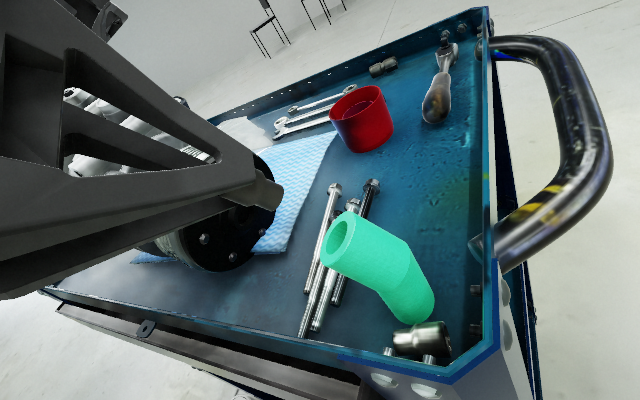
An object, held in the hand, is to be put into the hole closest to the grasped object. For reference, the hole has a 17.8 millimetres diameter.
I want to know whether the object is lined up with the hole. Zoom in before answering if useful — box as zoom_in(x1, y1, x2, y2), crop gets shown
zoom_in(230, 140, 400, 310)
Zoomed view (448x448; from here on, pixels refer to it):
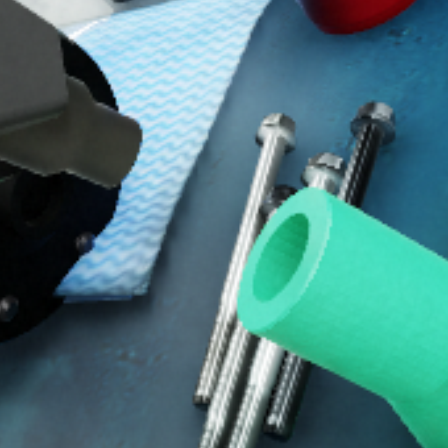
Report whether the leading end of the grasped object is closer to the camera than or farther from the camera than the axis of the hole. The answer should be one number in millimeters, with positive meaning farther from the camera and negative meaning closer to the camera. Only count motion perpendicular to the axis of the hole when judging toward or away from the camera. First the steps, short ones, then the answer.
Leading end at (124, 154), hole at (280, 256)
Gap along the axis ≈ 34.0 mm
Pushed straight in, it lands at (286, 241)
Its miss has a component of 1.1 px farther from the camera
Scale that way ≈ 2.18 px/mm
Offset = 1.1 / 2.18 = 0.5 mm
Answer: 0.5
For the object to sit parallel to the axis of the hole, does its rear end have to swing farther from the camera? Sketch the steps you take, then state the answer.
If it were straight, the object would be seen about 80° from end-on
It's seen about 68° from end-on
Its rear end leans 80 - 68 = 12° closer to the camera, so its leading end points farther from the camera
Answer: yes
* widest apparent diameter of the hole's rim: 99 px
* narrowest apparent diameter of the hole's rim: 39 px
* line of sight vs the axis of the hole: 67°
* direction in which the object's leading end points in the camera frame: [0.79, 0.36, 0.49]
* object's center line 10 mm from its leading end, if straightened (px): (72, 126)
